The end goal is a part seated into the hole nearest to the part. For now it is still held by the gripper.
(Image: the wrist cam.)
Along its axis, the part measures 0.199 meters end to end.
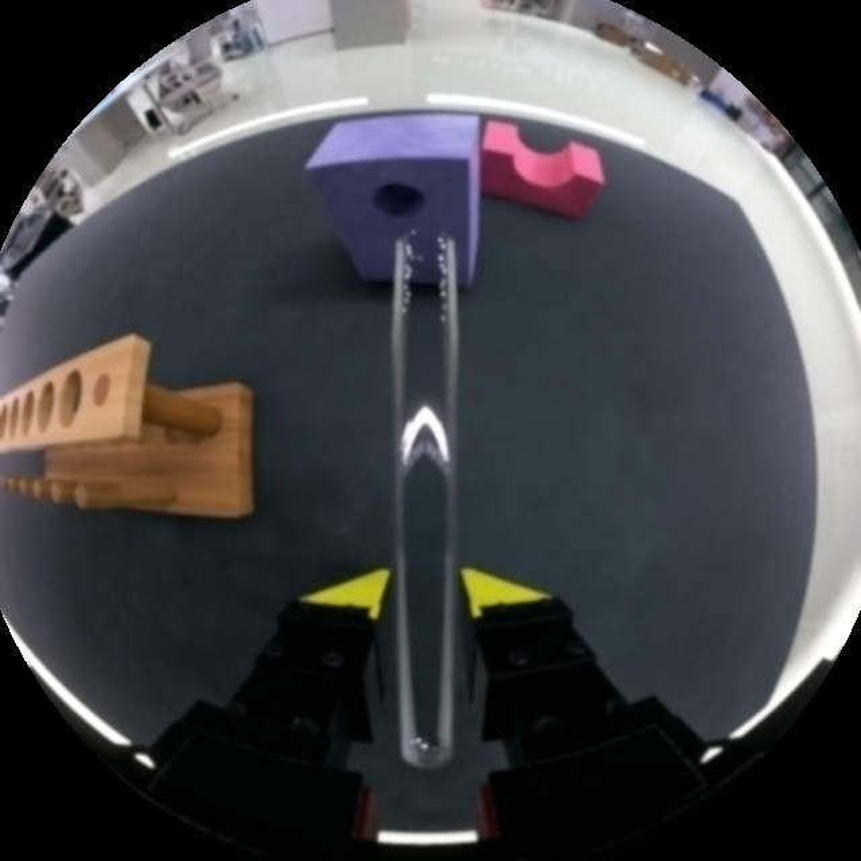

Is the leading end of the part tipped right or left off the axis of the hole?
left

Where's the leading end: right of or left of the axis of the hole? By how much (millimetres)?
right, 14.5 mm

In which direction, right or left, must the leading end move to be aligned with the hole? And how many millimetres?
left, 14.5 mm

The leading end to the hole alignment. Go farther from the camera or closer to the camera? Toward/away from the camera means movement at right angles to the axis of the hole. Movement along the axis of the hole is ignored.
closer
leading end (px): (425, 244)
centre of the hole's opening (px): (398, 200)
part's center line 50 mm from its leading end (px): (424, 369)
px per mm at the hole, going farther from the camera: 1.8
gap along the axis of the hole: 17.0 mm
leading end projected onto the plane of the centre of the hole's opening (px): (433, 214)
